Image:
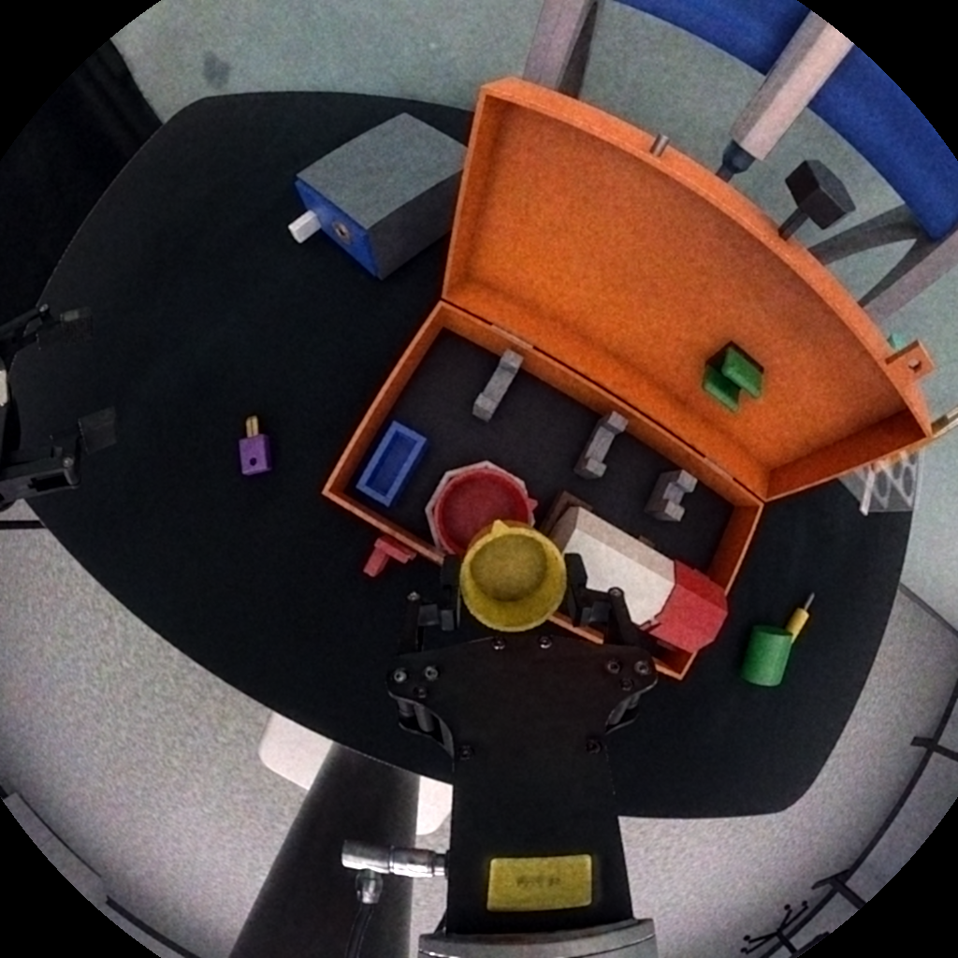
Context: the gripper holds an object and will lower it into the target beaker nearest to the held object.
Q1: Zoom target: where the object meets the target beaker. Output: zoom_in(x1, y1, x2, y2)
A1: zoom_in(390, 400, 650, 660)
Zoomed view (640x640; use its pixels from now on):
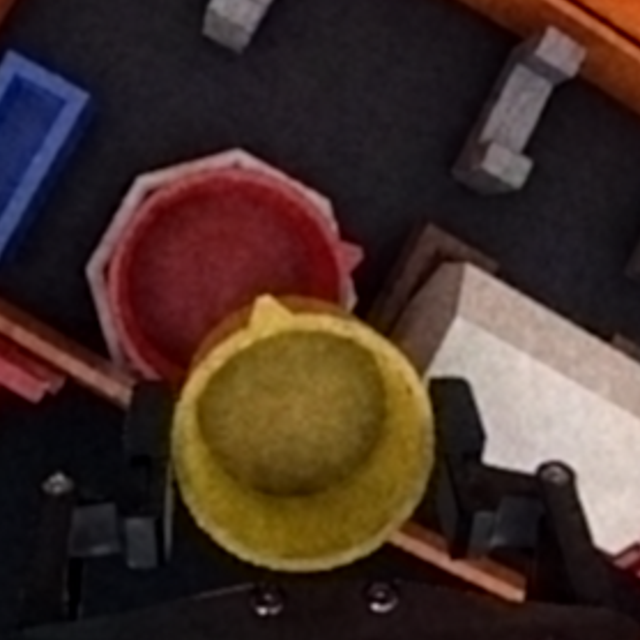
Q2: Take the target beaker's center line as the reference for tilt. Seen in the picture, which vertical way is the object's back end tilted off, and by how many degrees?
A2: Down, 1.8°
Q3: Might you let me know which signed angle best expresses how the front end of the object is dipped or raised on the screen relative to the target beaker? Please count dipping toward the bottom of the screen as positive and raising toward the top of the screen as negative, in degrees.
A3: -1.8°
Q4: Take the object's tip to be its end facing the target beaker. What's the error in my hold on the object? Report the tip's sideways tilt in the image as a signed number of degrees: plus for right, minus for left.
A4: 4.3°
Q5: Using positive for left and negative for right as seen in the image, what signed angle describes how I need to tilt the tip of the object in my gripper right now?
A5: 4.3°
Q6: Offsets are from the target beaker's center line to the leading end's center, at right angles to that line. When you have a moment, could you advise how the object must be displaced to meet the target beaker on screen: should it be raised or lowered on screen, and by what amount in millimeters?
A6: Raised, 25.5 mm
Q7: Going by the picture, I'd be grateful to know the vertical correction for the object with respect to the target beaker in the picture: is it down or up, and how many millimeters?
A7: Up, 25.5 mm
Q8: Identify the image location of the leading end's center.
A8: [291, 403]
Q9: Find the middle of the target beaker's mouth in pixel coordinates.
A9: [229, 288]
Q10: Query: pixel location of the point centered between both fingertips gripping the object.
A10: [301, 428]
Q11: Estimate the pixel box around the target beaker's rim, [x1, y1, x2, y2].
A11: [119, 177, 337, 397]
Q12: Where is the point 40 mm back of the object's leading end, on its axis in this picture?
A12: [303, 442]
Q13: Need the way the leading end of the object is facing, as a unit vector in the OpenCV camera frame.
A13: [0.02, 0.03, 1.00]
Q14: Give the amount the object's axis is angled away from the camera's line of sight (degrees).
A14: 10.9°
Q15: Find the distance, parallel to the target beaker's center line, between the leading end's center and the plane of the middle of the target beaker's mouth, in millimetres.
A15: Can't tell exactly from nearly end-on: about 2 to 26 mm. A look from the side would settle it.
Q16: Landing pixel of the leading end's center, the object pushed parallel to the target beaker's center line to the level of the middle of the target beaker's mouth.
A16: [285, 397]
